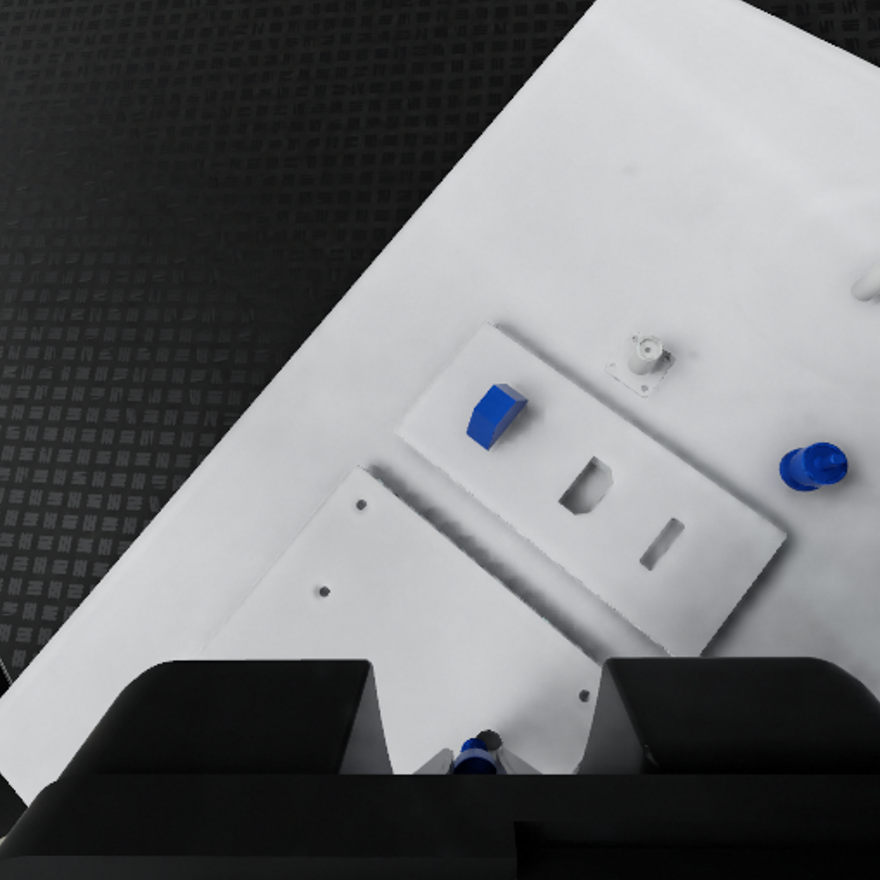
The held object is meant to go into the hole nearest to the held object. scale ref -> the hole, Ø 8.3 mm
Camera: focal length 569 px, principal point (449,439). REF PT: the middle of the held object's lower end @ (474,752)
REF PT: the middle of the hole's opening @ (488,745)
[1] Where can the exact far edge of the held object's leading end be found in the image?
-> (470,767)

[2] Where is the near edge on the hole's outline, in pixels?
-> (491,730)

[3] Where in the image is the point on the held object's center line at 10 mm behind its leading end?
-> (474,762)

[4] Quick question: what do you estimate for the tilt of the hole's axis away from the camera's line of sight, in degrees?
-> 17

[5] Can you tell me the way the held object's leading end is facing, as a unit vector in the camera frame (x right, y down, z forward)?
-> [0.03, 0.25, 0.97]

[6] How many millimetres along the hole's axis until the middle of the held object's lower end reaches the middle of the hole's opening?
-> 5.3 mm

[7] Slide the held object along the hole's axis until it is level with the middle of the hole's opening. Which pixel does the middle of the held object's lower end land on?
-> (475,746)

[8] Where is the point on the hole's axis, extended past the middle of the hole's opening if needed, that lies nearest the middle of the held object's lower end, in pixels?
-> (487,751)

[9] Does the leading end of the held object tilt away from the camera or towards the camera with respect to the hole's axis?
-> away

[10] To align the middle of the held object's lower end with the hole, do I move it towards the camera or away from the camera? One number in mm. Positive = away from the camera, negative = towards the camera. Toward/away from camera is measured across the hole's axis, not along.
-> -1.2

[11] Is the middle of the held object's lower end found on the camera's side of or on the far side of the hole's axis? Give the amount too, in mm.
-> 1.2 mm to the far side

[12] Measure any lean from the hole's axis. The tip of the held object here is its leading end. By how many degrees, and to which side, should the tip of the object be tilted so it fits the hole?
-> 5° to the right
